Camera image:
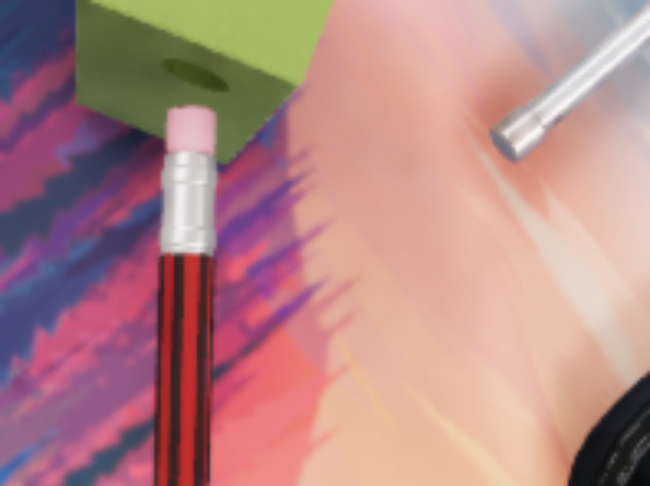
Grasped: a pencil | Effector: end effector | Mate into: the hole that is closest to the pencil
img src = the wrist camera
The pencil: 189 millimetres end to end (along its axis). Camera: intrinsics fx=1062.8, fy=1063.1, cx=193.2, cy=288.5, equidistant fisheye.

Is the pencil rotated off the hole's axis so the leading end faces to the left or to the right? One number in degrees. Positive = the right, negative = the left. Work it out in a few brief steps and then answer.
Leading end at [191, 110]
50 mm back along its center line: [182, 446]
If it were straight, that would be at [66, 422]
The difference has a component of 116.5 px to the right
At about 6.82 px/mm, that's 116.5 / 6.82 = 17.1 mm
Its back end leans asin(17.1 / 50) = 20° that way, so its leading end points to the left
So: -20

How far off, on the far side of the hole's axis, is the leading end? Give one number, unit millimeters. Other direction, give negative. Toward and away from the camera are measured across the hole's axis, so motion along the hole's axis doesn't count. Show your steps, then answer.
Leading end at [191, 110], hole at [194, 75]
Gap along the axis ≈ 6.9 mm
Pushed straight in, it lands at [208, 69]
Its miss has a component of 10.3 px nearer to the camera
Scale that way ≈ 1.69 px/mm
Offset = 10.3 / 1.69 = 6.1 mm
So: -6.1

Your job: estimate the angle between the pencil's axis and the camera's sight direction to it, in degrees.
77

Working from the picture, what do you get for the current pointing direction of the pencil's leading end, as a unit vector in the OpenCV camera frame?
[0.03, -1.00, 0.07]

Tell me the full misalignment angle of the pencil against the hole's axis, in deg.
20
